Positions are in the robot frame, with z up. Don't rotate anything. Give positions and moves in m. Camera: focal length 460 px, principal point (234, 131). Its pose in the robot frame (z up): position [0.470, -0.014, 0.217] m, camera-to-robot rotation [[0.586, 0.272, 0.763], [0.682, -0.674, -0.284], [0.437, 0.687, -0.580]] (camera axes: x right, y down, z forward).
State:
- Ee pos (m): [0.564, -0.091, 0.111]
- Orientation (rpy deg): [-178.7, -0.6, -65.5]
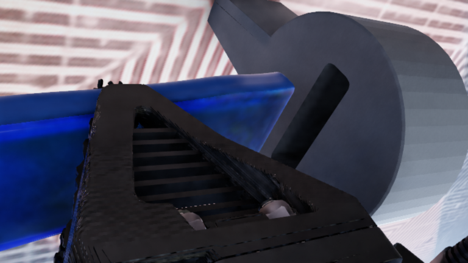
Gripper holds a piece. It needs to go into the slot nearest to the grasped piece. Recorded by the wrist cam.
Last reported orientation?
[-178.7, -0.6, -65.5]
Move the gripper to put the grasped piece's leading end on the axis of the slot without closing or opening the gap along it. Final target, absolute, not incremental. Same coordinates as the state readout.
[0.563, -0.089, 0.112]
